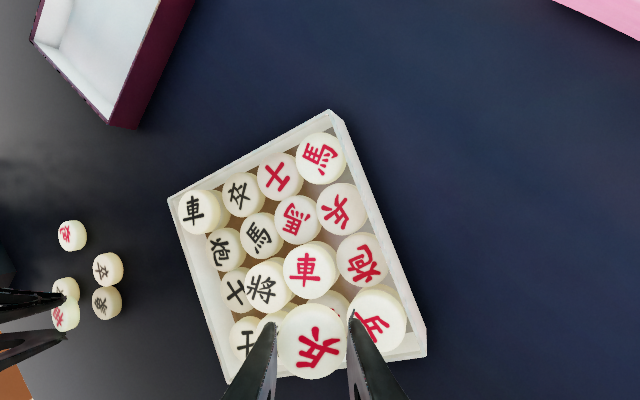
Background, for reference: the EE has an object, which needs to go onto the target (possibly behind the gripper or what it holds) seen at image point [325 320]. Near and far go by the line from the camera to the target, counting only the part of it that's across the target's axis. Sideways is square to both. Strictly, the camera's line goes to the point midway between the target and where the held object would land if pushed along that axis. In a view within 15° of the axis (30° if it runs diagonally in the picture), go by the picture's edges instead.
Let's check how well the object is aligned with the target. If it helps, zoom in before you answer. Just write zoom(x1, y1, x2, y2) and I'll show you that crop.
zoom(220, 200, 420, 400)
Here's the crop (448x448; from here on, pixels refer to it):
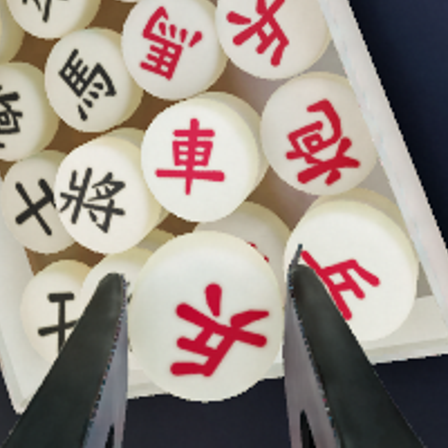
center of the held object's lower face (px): (206, 299)
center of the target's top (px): (236, 269)
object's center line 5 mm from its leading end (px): (206, 315)
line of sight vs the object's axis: 29°
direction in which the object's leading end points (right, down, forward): [-0.02, -0.04, 1.00]
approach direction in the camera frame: [0.36, -0.05, 0.93]
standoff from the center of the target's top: 29.4 mm
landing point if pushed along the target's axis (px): (256, 230)
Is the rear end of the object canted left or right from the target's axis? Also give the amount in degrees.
right, 18°
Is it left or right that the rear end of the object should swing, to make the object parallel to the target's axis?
left
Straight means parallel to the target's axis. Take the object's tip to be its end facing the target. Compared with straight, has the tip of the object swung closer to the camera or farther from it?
farther
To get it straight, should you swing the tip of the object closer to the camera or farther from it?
closer
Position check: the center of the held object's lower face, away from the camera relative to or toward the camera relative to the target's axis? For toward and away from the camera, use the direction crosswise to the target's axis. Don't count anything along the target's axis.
toward
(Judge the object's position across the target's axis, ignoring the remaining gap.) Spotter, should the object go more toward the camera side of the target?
No
